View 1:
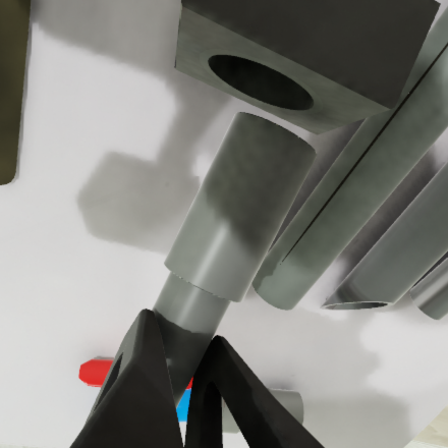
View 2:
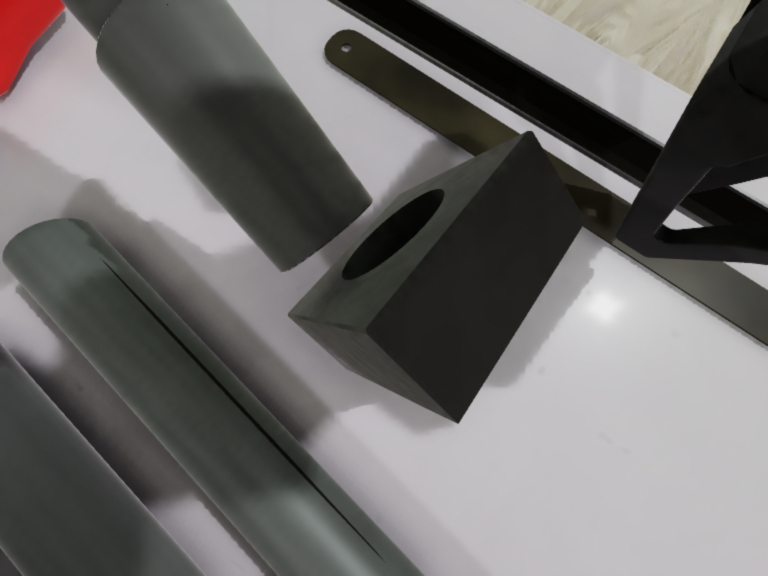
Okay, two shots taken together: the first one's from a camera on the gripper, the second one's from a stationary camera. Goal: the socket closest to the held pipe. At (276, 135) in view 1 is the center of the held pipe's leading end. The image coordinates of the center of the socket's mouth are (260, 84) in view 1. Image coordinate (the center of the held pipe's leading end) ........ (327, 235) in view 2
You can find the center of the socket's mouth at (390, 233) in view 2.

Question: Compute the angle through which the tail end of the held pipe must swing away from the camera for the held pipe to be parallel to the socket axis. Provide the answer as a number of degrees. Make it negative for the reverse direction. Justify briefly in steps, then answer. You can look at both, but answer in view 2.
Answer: If it were straight, the held pipe would be seen about 83° from end-on
It's seen about 85° from end-on
Its tail end leans 85 - 83 = 2° further from the camera, so its leading end points nearer to the camera
=> -2
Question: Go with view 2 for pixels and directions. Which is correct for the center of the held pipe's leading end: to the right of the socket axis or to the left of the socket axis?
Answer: left
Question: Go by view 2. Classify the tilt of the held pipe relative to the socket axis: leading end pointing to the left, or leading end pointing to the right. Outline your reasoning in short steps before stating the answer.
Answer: Leading end at (327, 235)
50 mm back along its center line: (155, 24)
If it were straight, that would be at (136, 32)
The difference has a component of 19.1 px to the right
At about 5.42 px/mm, that's 19.1 / 5.42 = 3.5 mm
Its tail end leans asin(3.5 / 50) = 4° that way, so its leading end points to the left
=> left
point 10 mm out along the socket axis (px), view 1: (246, 120)
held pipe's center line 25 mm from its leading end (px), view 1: (236, 213)
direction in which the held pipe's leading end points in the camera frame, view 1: [0.45, -0.88, -0.15]
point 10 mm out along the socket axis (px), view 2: (362, 200)
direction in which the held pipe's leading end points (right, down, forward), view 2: [0.60, 0.75, 0.29]
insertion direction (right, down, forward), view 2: [0.64, 0.69, 0.33]
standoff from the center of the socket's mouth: 9.3 mm
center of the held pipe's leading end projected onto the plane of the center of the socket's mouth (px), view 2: (354, 265)
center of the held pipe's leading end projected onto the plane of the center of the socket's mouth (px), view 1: (288, 103)
